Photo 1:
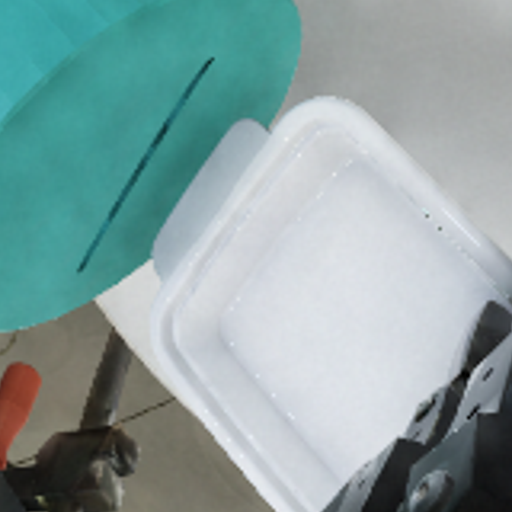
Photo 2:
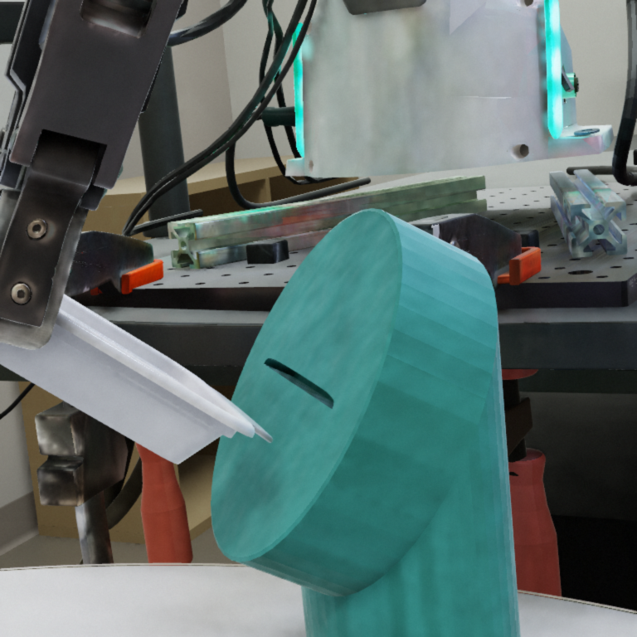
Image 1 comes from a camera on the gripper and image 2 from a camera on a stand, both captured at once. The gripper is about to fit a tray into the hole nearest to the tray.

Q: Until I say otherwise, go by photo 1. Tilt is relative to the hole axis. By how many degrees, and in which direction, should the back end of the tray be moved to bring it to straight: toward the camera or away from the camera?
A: 6.6°, away from the camera

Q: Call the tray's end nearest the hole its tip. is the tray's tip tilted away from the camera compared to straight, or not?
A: yes

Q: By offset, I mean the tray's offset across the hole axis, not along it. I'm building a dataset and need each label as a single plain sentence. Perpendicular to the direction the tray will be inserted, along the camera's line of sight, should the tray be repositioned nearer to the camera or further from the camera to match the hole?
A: It should be repositioned nearer to the camera.

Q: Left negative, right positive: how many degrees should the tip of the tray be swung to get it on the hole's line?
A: -4.7°

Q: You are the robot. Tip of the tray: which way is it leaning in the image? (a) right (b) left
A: a

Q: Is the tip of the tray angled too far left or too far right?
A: Too far right

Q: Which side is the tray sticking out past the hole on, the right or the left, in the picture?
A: right
